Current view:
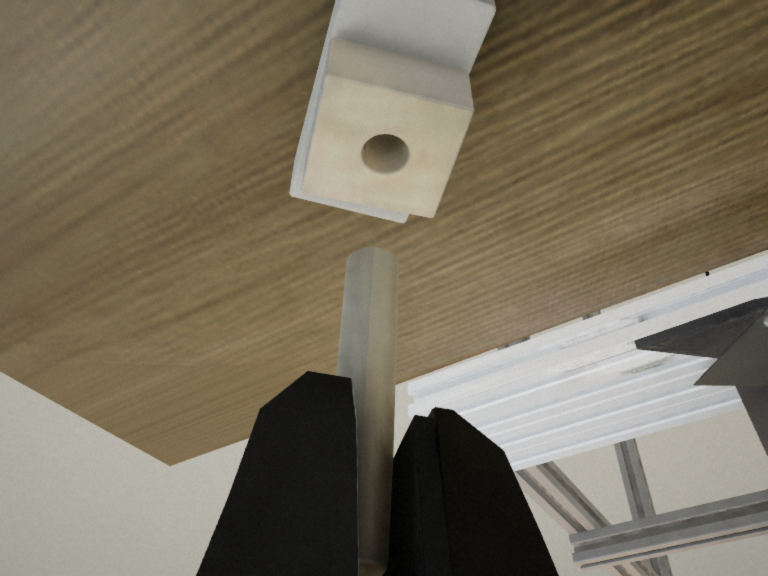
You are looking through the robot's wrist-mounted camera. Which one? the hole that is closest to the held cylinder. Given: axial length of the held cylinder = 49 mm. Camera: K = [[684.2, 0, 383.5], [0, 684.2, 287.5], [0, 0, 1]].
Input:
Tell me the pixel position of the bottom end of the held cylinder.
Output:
(372, 263)

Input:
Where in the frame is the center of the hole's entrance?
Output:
(385, 155)

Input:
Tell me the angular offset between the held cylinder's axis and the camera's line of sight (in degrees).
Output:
50 deg

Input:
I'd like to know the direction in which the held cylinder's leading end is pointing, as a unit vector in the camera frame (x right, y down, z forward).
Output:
[0.04, -0.79, 0.61]

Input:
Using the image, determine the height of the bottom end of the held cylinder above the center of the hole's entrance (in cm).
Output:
3.49 cm

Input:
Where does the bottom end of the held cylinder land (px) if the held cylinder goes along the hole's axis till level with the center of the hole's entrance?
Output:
(376, 140)

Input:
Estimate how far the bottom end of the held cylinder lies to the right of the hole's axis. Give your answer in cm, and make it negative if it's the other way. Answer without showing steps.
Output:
-0.19

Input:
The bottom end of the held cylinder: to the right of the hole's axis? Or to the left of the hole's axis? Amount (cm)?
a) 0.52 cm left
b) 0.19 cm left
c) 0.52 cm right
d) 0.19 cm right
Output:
b

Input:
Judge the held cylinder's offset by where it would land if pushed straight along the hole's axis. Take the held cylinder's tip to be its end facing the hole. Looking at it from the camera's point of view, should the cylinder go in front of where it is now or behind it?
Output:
behind

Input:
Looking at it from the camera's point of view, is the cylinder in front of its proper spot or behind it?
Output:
front

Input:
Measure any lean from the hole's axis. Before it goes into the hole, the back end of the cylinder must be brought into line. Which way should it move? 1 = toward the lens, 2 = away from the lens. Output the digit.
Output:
1

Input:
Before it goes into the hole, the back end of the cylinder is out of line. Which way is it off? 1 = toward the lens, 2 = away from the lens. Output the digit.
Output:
2

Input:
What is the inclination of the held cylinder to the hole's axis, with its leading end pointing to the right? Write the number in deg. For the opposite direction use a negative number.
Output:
+2
